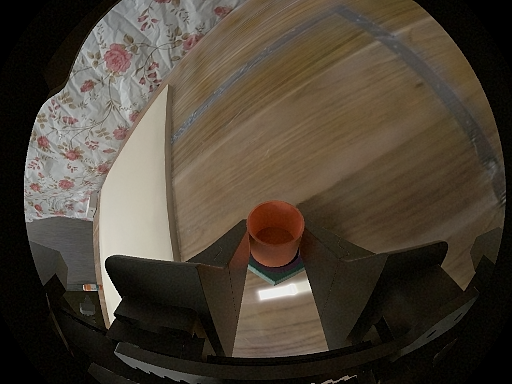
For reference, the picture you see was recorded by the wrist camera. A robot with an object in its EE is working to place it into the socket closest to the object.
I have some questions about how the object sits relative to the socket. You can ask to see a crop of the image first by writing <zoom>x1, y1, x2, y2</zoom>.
<zoom>200, 170, 320, 290</zoom>
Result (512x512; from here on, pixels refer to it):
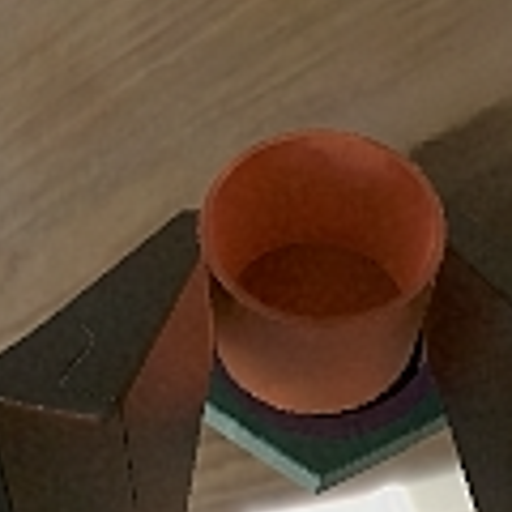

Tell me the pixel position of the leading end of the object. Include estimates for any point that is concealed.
(314, 324)

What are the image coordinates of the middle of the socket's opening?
(330, 312)

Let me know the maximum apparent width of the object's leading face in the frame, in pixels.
202 px

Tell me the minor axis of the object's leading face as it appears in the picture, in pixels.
175 px

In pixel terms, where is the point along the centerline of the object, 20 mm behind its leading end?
(321, 244)

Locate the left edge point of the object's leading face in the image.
(213, 315)

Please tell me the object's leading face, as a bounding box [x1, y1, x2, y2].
[213, 242, 415, 417]

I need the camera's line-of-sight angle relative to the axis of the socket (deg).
18°

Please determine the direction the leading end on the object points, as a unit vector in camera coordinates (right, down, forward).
[0.03, 0.70, 0.71]

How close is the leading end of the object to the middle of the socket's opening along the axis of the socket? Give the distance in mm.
7.1 mm

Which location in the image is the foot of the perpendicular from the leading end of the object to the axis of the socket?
(331, 297)

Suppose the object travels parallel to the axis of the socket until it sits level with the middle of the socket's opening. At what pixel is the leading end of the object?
(313, 338)

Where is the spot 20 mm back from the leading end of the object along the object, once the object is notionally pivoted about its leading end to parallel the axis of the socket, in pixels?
(317, 273)

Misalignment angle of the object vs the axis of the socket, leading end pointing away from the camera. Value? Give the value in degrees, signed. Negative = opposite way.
-11

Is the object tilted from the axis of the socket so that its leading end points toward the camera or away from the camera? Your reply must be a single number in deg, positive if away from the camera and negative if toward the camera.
-11

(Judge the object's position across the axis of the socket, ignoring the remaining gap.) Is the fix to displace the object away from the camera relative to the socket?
Yes

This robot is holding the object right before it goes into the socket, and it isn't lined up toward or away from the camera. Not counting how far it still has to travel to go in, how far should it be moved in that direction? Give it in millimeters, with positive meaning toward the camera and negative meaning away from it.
-4.3 mm
